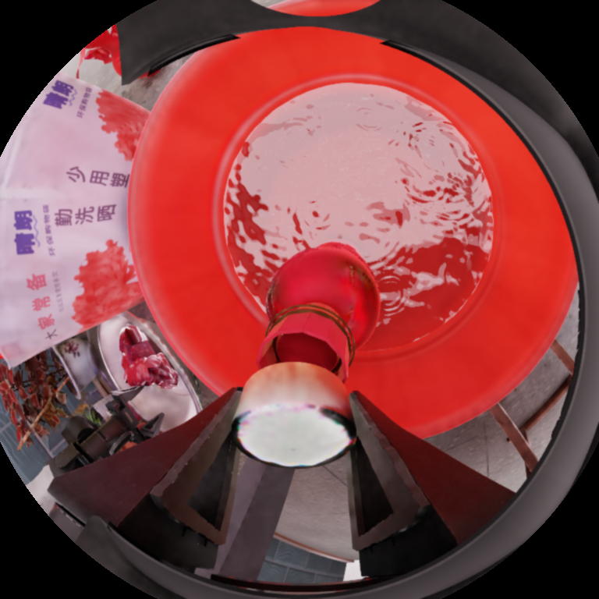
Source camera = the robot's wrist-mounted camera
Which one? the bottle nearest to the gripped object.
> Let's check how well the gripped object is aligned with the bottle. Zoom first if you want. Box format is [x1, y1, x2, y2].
[200, 300, 410, 510]
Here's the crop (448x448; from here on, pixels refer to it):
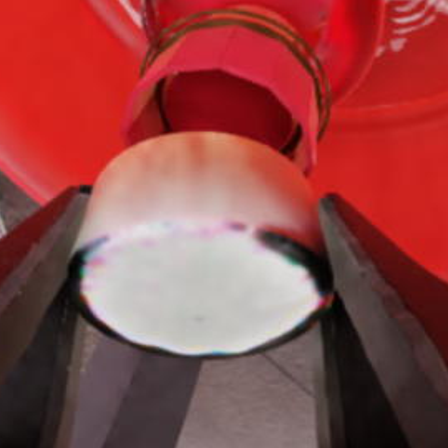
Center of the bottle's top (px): [214, 151]
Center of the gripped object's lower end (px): [202, 216]
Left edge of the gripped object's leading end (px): [92, 191]
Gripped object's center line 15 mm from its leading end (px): [200, 274]
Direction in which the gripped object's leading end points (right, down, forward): [0.02, -0.37, 0.93]
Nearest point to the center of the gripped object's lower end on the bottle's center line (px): [206, 171]
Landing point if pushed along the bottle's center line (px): [209, 195]
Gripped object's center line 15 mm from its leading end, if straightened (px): [182, 270]

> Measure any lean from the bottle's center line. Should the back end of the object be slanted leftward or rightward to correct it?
It should be slanted leftward.

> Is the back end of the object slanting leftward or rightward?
It slants rightward.

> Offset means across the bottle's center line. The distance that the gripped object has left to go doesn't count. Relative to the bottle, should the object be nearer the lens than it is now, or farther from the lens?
Nearer
